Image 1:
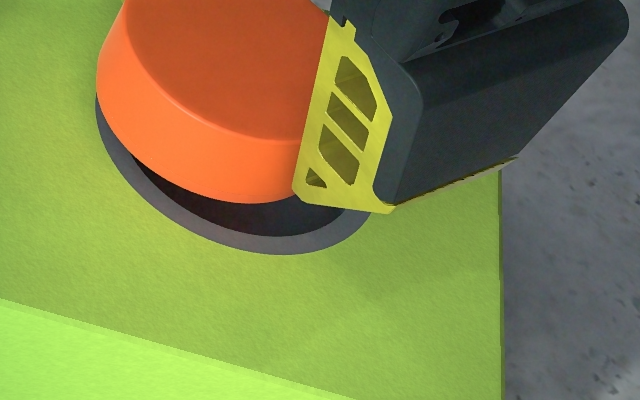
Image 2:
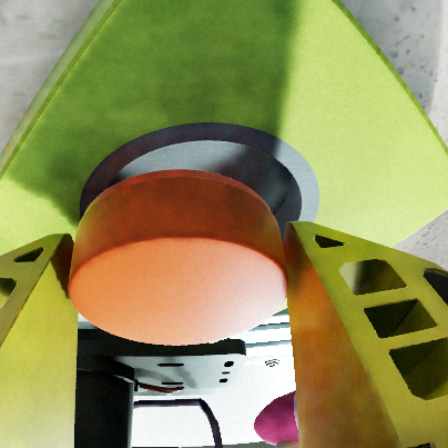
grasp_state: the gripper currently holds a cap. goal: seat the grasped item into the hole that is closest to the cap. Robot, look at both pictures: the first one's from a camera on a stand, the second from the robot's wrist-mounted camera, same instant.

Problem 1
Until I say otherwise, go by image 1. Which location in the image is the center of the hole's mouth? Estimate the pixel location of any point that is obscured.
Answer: (240, 137)
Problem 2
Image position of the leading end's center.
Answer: (213, 110)
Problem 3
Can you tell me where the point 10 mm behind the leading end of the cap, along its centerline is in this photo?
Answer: (230, 76)
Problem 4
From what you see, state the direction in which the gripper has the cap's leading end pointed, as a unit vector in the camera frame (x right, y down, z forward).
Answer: [-0.37, 0.65, 0.66]
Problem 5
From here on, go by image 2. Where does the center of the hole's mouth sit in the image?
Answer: (201, 221)
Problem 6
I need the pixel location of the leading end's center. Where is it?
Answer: (177, 241)
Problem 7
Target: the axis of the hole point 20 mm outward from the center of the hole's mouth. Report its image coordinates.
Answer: (206, 290)
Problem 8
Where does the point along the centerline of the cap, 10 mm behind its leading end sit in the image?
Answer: (178, 274)
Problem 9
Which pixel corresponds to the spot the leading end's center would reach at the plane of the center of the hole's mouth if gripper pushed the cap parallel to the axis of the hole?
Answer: (177, 232)
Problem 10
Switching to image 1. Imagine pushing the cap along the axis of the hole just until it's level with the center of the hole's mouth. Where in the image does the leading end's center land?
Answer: (208, 120)
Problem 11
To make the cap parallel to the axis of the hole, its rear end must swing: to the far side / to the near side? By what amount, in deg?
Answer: Near side, 1°
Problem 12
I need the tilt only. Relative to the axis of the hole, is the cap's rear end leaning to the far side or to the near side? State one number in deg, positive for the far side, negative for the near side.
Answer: 1
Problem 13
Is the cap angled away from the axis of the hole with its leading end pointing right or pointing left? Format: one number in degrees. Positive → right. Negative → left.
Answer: 0
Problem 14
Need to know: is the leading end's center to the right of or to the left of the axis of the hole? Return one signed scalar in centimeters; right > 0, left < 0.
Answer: -0.73
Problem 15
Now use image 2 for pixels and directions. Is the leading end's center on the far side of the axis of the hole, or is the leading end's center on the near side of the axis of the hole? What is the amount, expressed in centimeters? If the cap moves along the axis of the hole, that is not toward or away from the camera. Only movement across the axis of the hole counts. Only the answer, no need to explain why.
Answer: Far side, 0.38 cm
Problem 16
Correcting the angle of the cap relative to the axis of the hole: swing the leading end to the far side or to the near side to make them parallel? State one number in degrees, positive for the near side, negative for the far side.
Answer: 1
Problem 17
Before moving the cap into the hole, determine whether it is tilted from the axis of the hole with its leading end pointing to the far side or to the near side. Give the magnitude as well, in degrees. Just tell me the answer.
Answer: Far side, 1°
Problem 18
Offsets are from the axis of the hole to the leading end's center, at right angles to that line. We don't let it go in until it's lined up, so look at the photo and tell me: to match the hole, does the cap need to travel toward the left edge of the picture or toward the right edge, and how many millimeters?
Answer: Toward the right edge, 6.2 mm
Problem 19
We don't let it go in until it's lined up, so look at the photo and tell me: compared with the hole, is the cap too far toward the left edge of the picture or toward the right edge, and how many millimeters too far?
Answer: Toward the left edge, 6.2 mm
